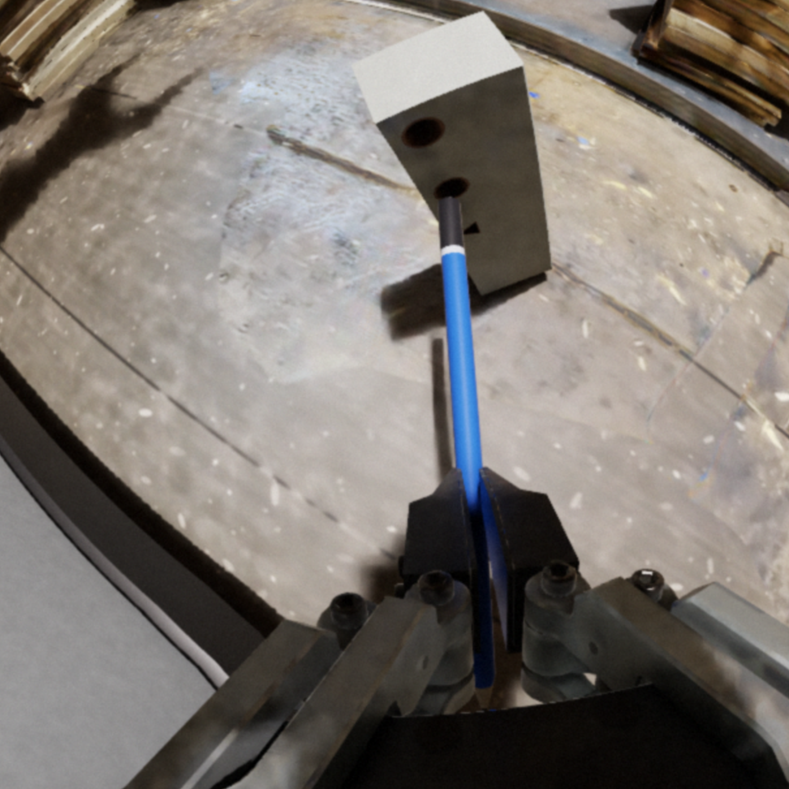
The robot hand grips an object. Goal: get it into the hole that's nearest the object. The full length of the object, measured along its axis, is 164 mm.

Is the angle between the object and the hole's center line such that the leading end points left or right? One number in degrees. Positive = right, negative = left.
14
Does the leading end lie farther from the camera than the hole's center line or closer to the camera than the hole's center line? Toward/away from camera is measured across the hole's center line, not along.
closer
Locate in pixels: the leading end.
(448,200)
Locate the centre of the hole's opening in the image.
(451,189)
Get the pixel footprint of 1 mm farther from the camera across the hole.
1.6
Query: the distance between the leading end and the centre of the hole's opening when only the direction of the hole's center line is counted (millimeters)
5.6
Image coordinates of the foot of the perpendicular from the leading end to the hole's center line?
(457,201)
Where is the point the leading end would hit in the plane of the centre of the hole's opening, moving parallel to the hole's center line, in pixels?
(442,187)
